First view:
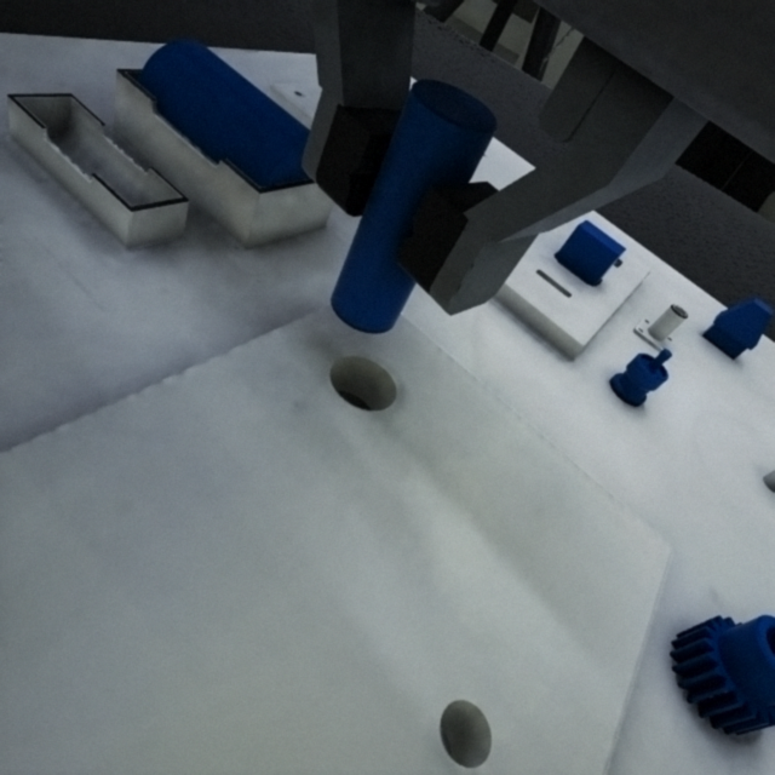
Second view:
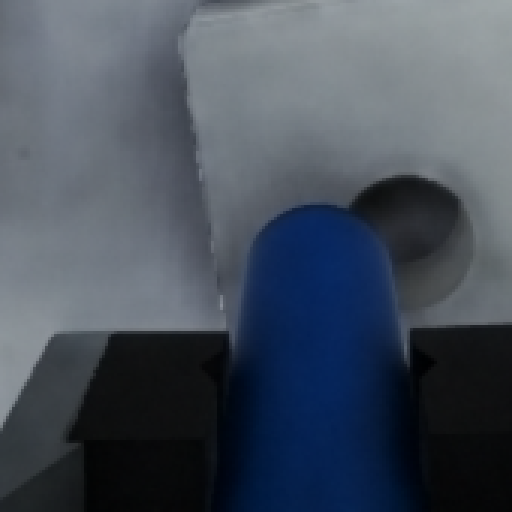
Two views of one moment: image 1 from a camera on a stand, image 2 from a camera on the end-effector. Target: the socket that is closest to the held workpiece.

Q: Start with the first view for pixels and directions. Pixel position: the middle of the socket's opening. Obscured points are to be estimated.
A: [364, 382]

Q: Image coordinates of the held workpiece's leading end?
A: [363, 309]

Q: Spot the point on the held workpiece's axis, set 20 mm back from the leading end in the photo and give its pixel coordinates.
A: [394, 240]

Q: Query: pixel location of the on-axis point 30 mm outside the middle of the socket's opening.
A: [418, 285]

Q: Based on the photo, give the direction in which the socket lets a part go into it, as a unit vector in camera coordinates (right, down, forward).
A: [-0.39, 0.64, 0.66]

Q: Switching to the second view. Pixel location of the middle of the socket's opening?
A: [406, 243]

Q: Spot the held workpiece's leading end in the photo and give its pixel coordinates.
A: [318, 272]

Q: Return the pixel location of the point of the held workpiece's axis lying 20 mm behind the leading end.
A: [318, 389]

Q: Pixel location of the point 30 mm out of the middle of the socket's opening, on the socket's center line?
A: [433, 381]

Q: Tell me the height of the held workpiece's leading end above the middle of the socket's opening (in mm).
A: 13

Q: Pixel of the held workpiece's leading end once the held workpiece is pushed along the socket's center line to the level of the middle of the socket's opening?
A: [319, 224]

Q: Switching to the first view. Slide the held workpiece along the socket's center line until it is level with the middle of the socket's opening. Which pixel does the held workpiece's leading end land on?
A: [344, 348]

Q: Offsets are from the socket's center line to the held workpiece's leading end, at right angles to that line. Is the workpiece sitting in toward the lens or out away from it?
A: out

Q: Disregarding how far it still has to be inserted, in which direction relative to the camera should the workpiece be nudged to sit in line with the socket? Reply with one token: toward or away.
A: toward

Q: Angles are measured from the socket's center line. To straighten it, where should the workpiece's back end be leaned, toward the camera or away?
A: It should be leaned away from the camera.

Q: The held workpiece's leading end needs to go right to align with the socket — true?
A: Yes

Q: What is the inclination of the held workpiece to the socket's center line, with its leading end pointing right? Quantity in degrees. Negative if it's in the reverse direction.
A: 1

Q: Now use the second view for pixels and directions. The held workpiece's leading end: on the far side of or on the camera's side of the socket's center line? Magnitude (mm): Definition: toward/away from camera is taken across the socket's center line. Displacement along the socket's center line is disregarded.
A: 3 mm to the camera's side

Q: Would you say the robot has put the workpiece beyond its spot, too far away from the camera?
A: No
